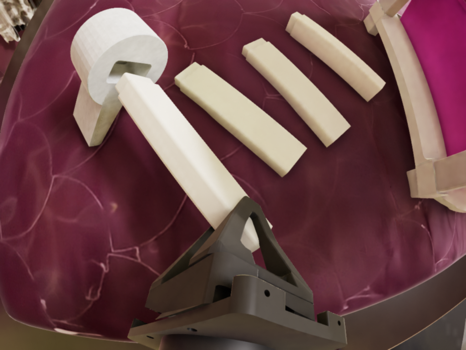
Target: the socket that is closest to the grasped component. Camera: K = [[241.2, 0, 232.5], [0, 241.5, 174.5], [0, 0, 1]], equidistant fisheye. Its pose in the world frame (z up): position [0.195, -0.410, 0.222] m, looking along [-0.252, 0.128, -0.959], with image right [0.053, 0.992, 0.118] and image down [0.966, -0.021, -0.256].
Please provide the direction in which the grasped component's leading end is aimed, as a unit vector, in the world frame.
[-0.80, -0.59, 0.03]
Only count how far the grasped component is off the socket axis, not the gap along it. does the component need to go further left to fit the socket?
no
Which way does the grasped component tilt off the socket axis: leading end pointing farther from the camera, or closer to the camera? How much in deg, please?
closer, 2°
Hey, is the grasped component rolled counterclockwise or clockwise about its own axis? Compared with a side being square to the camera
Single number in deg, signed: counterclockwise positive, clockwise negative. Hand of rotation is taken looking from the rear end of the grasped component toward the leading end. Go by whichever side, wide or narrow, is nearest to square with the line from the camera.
27
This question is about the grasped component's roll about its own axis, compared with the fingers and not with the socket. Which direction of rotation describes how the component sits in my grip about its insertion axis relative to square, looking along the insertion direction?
Clockwise
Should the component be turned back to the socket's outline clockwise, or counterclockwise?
counterclockwise
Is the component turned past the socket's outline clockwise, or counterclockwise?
clockwise
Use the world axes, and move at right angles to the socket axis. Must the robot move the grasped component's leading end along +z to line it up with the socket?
yes
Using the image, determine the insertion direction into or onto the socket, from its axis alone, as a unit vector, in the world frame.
[-0.81, -0.58, 0.00]
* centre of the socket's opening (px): (129, 73)
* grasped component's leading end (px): (133, 82)
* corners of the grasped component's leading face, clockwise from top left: (124, 72), (151, 78), (140, 92), (113, 87)
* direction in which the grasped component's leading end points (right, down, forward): [-0.63, -0.77, 0.10]
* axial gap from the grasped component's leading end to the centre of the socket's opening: 10.2 mm
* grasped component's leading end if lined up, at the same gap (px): (134, 80)
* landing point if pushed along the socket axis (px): (128, 75)
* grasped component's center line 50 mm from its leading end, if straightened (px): (163, 123)
